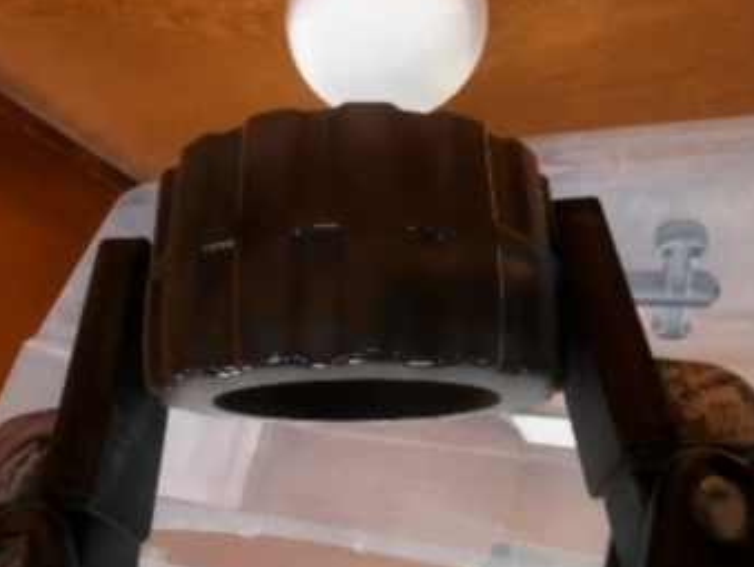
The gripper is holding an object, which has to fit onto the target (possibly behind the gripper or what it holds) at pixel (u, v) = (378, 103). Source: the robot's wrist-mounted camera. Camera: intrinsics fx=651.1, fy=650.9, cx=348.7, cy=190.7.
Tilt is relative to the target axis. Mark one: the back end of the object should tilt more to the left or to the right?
left
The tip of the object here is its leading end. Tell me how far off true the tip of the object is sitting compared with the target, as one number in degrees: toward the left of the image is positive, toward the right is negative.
6°
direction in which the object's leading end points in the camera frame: [-0.01, -0.90, 0.44]
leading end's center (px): (353, 202)
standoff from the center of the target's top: 18 mm
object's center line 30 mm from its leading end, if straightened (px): (334, 391)
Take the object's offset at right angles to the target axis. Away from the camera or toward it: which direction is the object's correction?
Toward the camera.
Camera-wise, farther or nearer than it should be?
Farther
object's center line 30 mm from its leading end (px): (356, 392)
